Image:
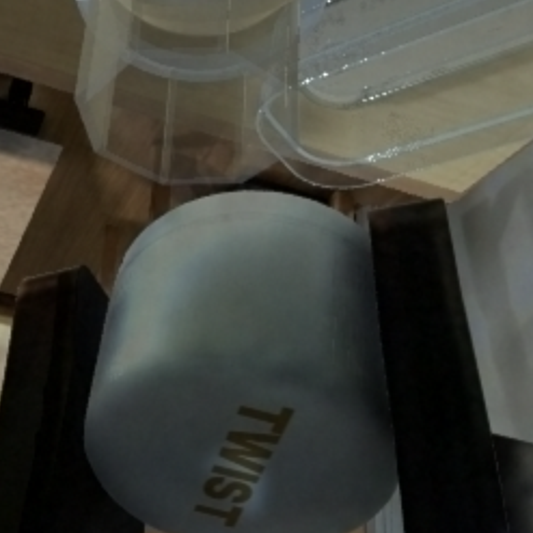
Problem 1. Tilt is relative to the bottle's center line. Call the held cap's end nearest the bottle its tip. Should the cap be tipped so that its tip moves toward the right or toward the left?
Its tip should move toward the left.
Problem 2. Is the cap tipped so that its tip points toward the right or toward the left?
Its tip points toward the right.
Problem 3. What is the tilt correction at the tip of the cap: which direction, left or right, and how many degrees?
Left, 4°
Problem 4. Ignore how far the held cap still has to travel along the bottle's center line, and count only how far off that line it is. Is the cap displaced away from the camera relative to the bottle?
Yes
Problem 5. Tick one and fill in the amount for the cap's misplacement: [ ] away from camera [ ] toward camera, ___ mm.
Away from camera, 6.8 mm
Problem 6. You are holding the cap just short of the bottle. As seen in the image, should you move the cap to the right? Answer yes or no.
No
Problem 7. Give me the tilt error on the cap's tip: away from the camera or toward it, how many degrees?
Away from the camera, 23°
